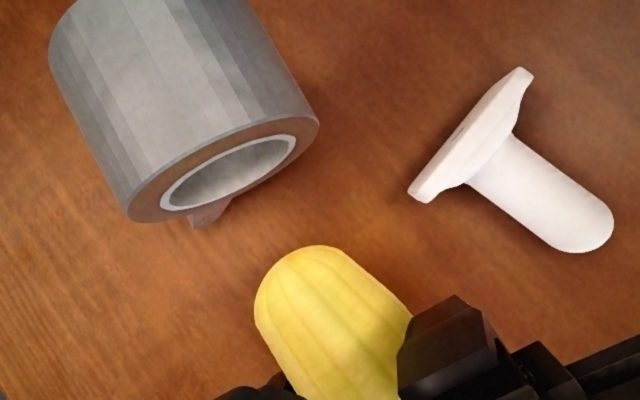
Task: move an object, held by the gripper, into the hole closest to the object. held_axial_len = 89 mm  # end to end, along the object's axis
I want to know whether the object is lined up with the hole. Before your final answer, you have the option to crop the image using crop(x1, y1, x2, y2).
crop(80, 20, 460, 400)
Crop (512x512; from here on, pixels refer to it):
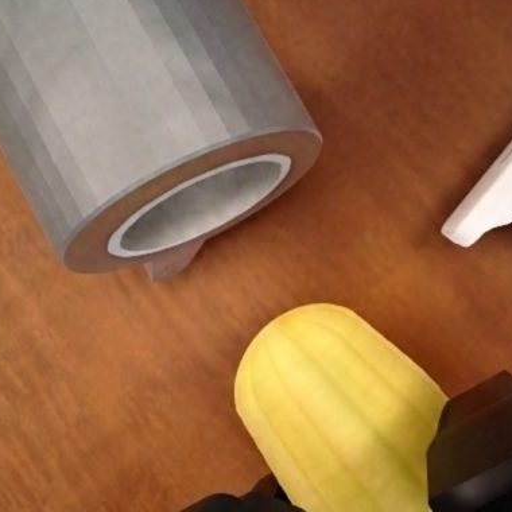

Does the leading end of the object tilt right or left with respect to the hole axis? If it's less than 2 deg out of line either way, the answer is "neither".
left

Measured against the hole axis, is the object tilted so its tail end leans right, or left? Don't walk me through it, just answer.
right

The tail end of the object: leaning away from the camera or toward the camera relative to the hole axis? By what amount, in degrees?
3 deg away

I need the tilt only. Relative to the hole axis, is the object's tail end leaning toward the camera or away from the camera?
away

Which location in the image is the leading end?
(269, 323)

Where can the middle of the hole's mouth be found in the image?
(206, 208)

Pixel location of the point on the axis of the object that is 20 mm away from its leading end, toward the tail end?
(333, 403)

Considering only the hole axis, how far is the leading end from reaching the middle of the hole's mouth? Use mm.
26.2 mm

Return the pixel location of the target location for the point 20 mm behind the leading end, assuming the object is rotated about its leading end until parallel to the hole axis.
(320, 415)

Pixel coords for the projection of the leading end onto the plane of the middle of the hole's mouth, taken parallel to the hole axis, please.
(205, 207)
